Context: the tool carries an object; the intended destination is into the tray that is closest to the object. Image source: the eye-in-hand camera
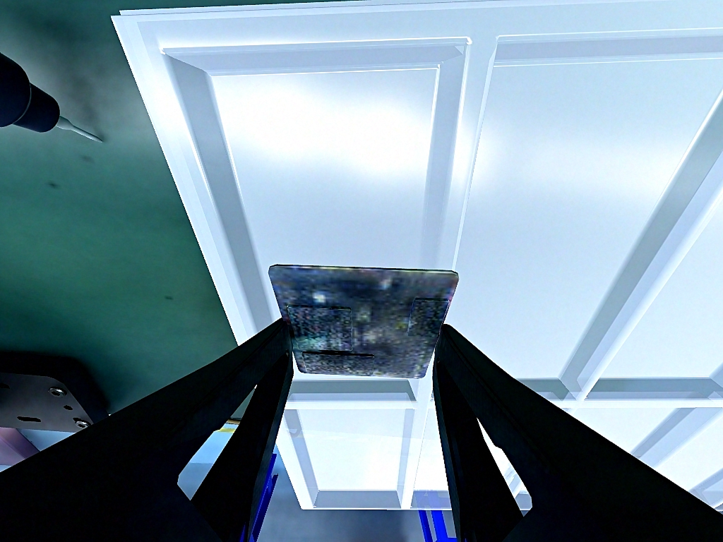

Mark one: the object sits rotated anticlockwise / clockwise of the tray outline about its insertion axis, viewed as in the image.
clockwise
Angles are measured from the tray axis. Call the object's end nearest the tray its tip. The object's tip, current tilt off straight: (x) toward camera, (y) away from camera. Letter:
x
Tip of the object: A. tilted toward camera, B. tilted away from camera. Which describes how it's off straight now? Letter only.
A
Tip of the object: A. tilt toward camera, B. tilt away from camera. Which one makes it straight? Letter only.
B
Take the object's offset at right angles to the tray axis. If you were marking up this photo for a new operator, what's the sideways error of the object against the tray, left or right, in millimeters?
Right, 12 mm
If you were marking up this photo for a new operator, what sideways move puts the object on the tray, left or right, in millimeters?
Left, 12 mm
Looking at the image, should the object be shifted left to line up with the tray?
Yes
